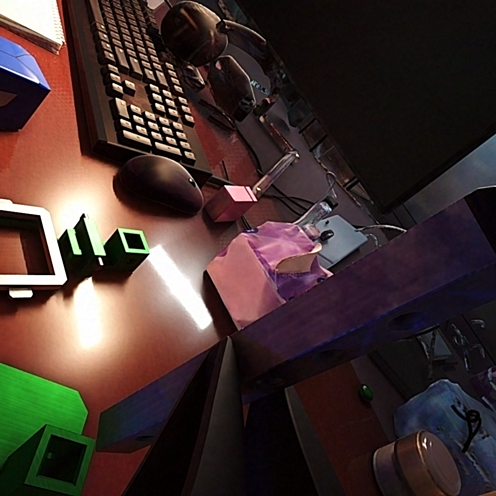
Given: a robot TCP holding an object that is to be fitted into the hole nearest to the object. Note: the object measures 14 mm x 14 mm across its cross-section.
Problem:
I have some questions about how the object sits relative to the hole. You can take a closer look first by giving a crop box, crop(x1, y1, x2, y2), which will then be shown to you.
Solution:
crop(40, 316, 220, 496)
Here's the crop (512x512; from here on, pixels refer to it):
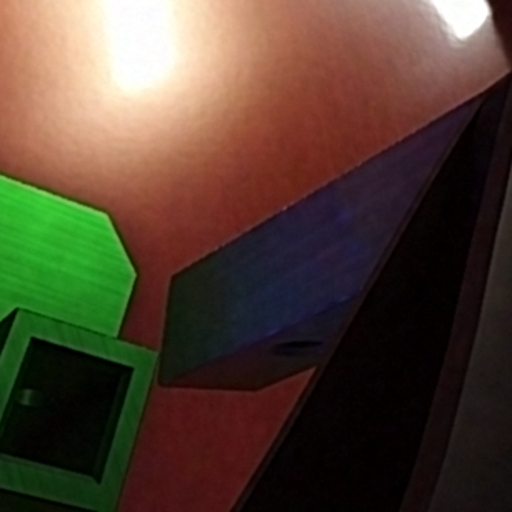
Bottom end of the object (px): (204, 337)
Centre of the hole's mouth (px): (64, 409)
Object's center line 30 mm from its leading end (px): (316, 281)
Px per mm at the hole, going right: 6.6
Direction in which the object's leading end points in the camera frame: [-0.65, 0.50, 0.57]
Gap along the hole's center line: 32.9 mm

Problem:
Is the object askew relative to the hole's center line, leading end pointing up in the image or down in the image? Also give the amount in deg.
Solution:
Up, 7 degrees

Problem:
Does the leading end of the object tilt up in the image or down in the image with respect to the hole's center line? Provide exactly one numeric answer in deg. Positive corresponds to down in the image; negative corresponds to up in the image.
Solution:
-7

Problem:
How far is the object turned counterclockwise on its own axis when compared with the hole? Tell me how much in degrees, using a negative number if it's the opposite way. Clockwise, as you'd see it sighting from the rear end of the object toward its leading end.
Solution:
12

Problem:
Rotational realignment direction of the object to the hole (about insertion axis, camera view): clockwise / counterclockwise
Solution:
clockwise

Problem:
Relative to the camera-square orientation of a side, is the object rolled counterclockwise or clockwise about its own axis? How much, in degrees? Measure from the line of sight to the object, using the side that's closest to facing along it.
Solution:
Clockwise, 28 degrees
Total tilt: 7 degrees
